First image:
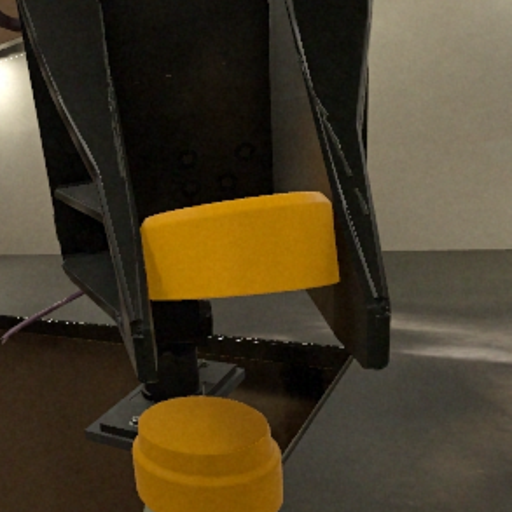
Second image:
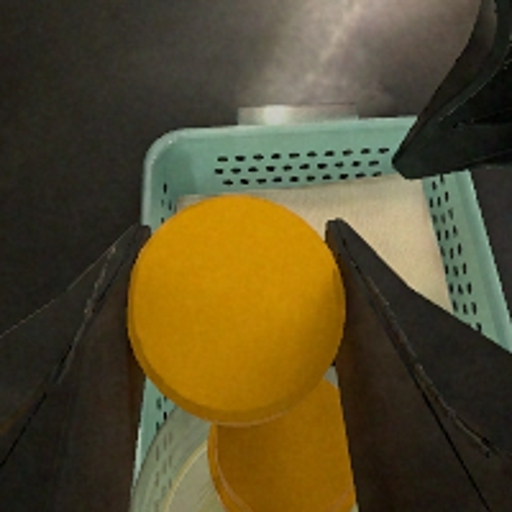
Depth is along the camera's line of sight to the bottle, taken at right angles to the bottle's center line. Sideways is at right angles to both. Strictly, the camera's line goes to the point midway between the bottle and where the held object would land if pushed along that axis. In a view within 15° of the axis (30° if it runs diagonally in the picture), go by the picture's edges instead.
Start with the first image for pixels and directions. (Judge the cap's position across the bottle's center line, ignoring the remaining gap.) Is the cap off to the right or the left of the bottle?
It's off to the right.
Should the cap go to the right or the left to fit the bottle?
It should go to the left.
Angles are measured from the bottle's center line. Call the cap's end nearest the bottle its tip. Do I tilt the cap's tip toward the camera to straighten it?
No.
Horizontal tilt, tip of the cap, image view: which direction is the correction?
Left
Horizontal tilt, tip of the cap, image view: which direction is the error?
Right
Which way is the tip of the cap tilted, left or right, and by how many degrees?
Right, 2 degrees
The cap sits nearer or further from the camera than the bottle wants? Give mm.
Nearer, 9.4 mm.
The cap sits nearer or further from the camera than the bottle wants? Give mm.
Nearer, 9.4 mm.
